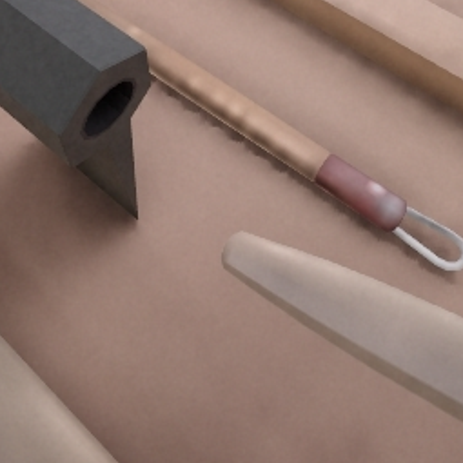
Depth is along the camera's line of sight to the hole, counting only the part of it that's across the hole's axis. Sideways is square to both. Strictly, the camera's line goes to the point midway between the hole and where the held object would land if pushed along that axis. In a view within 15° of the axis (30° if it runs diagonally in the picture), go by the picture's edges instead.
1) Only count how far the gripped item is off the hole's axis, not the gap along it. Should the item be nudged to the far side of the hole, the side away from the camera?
Yes

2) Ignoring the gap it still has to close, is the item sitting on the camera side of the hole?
Yes

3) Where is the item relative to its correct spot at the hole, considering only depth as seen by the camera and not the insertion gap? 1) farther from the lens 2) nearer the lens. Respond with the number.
2

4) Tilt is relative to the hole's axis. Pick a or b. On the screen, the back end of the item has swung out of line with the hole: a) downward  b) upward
b

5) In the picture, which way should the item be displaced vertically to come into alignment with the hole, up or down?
Up

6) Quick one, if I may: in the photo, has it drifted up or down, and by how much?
Down, 6.7 mm

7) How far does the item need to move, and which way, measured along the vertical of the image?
6.7 mm toward the top
